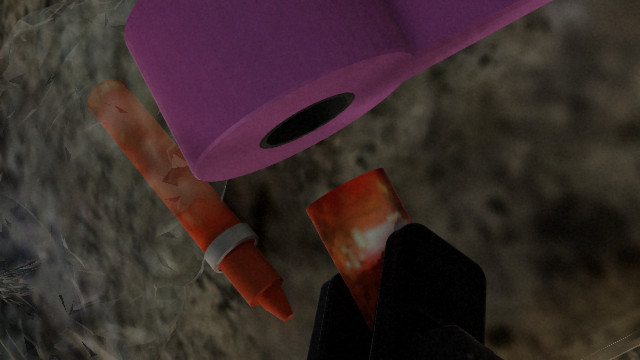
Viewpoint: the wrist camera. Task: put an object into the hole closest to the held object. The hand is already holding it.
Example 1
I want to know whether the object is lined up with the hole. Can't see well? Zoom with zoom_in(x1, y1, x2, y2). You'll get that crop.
zoom_in(180, 50, 410, 280)
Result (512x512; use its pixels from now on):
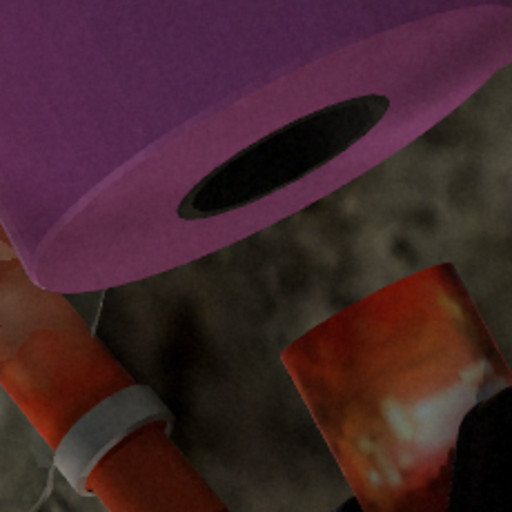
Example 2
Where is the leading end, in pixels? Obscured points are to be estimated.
(366, 310)
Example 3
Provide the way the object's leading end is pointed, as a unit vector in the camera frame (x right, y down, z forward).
[-0.47, -0.87, 0.15]
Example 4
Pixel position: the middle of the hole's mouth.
(283, 158)
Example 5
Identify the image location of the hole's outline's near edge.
(272, 137)
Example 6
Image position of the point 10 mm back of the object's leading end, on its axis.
(416, 403)
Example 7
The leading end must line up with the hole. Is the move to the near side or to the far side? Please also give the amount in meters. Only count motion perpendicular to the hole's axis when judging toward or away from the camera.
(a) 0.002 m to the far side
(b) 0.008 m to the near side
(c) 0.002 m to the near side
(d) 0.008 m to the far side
c
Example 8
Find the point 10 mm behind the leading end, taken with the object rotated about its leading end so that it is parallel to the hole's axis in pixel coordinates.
(417, 402)
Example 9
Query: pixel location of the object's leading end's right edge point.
(453, 264)
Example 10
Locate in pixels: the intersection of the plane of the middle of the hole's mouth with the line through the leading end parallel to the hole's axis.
(286, 164)
